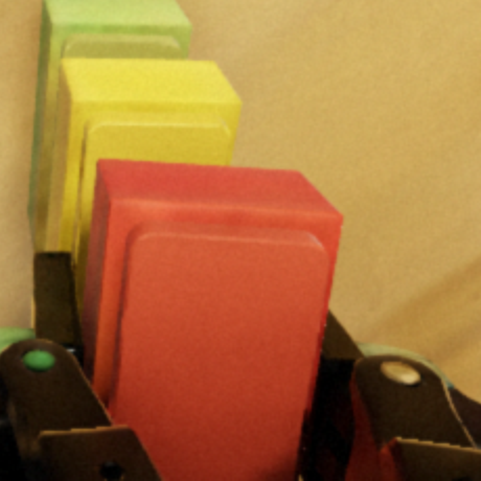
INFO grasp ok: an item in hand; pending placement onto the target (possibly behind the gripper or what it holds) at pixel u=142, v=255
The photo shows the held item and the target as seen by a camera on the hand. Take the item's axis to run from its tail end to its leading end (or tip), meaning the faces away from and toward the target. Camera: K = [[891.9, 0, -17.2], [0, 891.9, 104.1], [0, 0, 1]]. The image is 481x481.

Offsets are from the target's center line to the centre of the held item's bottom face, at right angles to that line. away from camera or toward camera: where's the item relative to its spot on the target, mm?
toward camera, 3.1 mm
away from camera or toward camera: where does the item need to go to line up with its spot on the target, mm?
away from camera, 3.1 mm
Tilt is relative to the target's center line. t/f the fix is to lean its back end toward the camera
false
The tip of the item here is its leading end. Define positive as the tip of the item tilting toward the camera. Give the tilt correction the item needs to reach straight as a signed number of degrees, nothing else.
13
